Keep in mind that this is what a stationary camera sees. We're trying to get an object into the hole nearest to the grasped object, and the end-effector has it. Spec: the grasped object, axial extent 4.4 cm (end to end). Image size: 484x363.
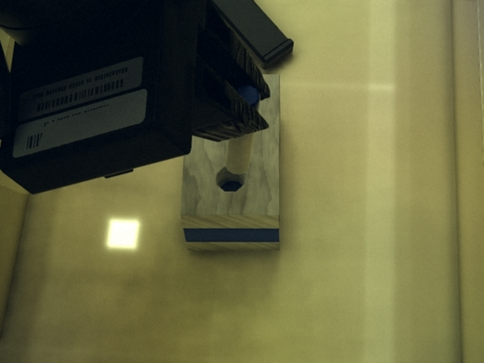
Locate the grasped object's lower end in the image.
[237, 164]
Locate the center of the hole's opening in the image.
[230, 178]
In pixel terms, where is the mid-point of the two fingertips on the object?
[246, 118]
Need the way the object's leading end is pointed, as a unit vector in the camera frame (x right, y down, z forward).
[-0.08, 0.50, 0.87]
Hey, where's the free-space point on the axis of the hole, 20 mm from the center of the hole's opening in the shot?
[227, 151]
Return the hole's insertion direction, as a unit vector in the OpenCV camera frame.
[0.04, 0.48, 0.88]
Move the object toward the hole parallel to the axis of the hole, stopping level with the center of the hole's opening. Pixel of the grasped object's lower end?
[238, 178]
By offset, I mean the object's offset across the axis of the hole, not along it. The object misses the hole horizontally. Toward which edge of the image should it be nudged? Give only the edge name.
left
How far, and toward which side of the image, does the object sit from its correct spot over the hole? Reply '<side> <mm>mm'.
right 3mm
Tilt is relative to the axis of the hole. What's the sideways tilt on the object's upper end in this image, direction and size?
Right, 6.6°
